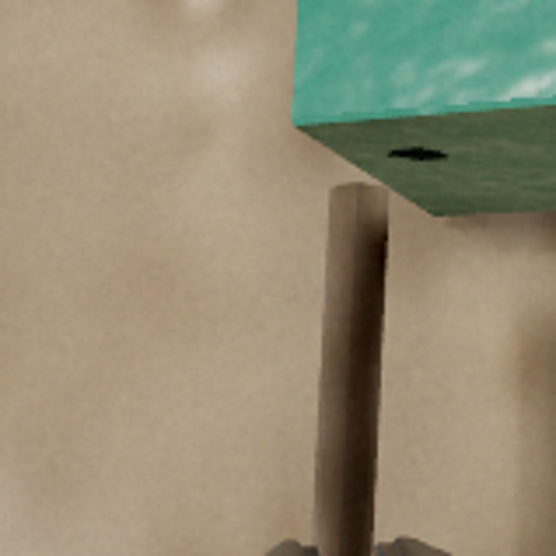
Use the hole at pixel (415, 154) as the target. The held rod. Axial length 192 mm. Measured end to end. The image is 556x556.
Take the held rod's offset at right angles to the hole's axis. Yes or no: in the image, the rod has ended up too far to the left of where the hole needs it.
Yes

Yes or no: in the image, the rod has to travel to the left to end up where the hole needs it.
No

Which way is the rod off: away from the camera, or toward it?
toward
